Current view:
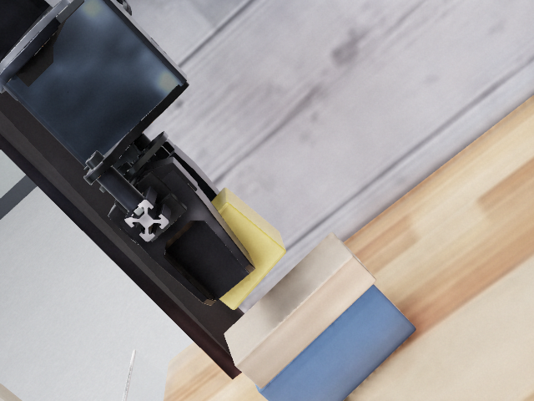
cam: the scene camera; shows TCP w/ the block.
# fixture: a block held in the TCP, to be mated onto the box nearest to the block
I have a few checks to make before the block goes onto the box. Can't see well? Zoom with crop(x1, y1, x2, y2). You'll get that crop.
crop(160, 141, 420, 401)
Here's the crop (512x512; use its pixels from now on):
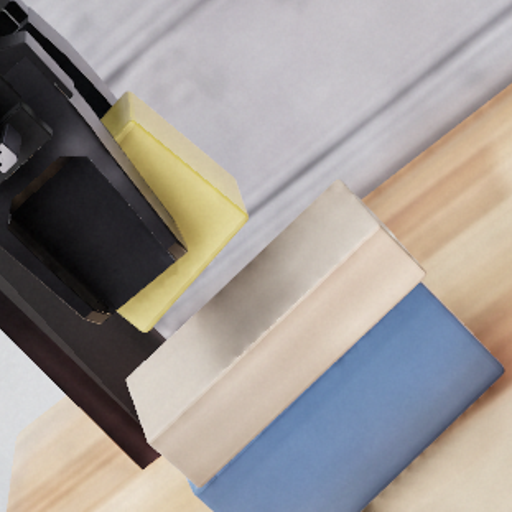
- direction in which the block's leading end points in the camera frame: [0.75, 0.63, 0.20]
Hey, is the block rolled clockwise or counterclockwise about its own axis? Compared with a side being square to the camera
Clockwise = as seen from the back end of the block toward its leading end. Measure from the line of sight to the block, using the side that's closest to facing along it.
clockwise
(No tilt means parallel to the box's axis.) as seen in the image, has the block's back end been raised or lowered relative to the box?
it's been lowered.
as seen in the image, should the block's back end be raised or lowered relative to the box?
it should be raised.
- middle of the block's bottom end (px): (193, 255)
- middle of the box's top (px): (245, 304)
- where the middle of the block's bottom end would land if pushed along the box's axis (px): (245, 304)
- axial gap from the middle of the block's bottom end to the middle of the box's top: 14.8 mm
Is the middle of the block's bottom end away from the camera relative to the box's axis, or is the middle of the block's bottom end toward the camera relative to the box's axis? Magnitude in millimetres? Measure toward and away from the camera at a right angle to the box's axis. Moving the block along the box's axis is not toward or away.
away, 0.2 mm
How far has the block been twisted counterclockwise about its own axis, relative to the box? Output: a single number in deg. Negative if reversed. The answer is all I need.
-3
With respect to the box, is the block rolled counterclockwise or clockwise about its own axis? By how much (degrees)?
clockwise, 3°
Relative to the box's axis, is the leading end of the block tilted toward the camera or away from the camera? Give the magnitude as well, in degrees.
toward, 8°
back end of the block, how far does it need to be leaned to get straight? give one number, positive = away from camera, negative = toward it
-8°
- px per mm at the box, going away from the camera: 2.2
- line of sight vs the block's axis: 76°
